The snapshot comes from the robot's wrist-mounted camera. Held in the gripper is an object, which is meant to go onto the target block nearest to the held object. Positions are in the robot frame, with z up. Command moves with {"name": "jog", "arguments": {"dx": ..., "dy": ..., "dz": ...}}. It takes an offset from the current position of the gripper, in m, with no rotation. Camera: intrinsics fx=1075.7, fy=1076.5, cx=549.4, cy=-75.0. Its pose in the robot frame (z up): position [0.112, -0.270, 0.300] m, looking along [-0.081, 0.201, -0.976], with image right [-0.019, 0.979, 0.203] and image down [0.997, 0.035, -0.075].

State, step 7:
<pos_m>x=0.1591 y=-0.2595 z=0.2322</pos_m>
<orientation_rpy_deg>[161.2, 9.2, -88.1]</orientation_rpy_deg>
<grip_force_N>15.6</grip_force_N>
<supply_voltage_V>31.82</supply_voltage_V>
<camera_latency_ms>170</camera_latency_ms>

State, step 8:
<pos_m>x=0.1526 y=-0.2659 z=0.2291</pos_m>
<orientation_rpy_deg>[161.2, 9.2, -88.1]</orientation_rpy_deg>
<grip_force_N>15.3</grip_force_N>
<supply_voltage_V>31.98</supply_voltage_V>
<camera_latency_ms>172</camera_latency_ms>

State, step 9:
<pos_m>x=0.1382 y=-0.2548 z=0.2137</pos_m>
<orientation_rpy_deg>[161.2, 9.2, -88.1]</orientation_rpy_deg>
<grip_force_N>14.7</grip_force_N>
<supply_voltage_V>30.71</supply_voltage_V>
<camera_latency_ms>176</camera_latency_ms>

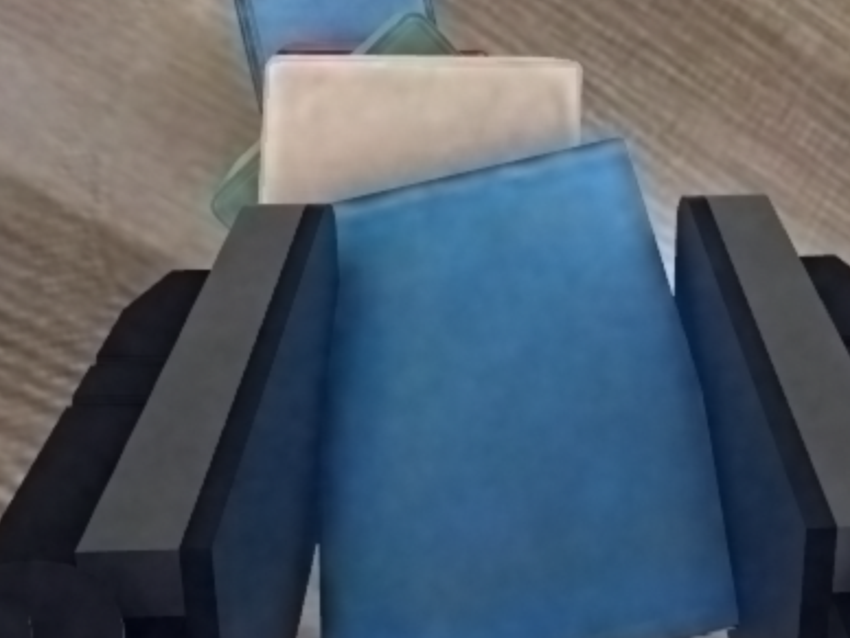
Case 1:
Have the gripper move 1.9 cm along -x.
{"name": "jog", "arguments": {"dx": -0.0190, "dy": 0.0000, "dz": 0.0000}}
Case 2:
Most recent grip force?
14.7 N
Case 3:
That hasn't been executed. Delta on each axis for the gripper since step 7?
x=-0.0209 y=0.0047 z=-0.0185
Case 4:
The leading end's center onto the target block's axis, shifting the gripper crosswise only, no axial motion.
{"name": "jog", "arguments": {"dx": -0.0092, "dy": -0.0071, "dz": 0.0000}}
